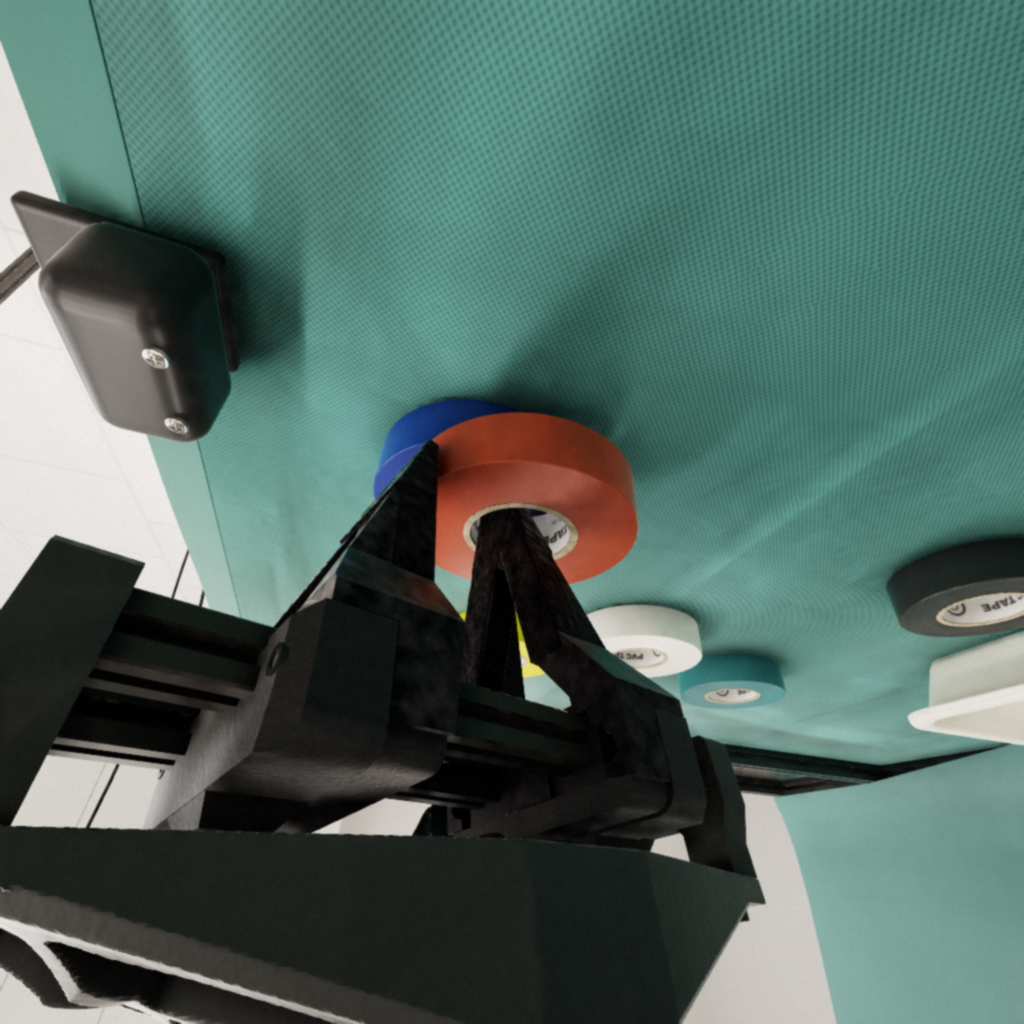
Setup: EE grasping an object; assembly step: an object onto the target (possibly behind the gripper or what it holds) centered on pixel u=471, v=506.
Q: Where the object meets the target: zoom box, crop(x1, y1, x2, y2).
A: crop(280, 230, 860, 810)
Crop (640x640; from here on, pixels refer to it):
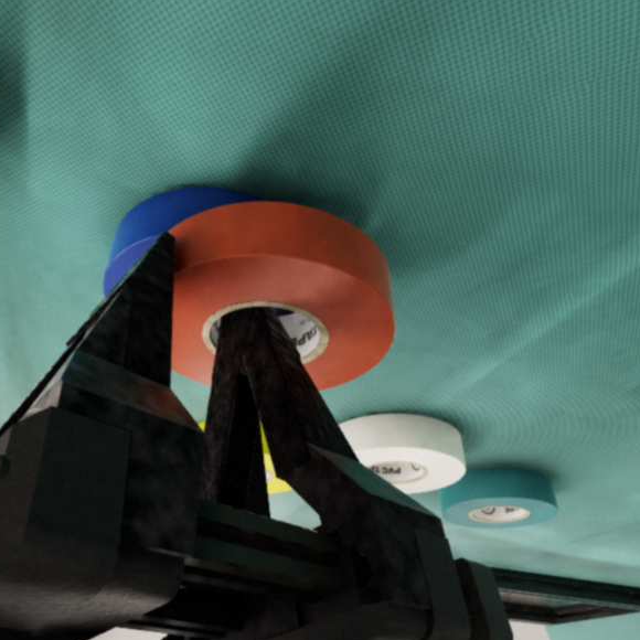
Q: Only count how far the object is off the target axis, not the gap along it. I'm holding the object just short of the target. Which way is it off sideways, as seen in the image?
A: Right.
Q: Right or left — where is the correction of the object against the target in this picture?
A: Left
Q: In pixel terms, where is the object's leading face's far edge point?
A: (257, 349)
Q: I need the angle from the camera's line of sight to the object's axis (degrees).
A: 53
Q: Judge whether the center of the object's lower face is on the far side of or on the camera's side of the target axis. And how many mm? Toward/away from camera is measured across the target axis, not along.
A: 16.1 mm to the camera's side
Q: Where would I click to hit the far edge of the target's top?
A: (209, 359)
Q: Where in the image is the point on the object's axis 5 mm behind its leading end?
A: (266, 300)
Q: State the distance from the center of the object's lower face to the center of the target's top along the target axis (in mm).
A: 2.4
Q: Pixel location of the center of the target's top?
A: (211, 305)
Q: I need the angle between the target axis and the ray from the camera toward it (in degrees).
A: 55
